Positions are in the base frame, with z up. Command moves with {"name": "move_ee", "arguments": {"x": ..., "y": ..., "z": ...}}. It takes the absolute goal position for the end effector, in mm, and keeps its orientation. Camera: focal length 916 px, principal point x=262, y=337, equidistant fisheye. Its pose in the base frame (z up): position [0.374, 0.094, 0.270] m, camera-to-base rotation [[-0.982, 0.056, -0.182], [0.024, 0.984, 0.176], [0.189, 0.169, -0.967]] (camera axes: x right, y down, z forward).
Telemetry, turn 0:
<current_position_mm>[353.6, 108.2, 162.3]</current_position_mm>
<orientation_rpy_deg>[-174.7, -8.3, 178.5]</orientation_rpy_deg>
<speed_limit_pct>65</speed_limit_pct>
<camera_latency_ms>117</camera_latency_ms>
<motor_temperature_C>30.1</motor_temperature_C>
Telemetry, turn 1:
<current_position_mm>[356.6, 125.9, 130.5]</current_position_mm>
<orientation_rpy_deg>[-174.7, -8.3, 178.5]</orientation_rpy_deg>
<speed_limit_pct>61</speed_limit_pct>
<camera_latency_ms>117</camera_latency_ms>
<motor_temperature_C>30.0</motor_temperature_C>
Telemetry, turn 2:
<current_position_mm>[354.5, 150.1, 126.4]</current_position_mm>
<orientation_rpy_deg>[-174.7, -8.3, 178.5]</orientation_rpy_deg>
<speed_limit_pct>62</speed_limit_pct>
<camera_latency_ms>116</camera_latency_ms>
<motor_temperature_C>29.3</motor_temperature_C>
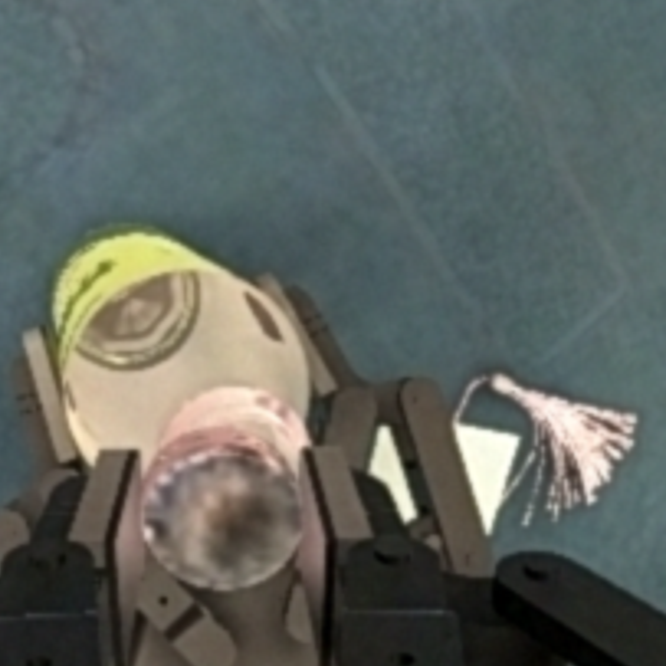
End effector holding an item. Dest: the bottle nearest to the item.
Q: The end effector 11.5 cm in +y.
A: {"name": "move_ee", "arguments": {"x": 354.5, "y": 265.1, "z": 126.4}}

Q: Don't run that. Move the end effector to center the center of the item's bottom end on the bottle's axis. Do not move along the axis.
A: {"name": "move_ee", "arguments": {"x": 348.2, "y": 150.1, "z": 126.4}}
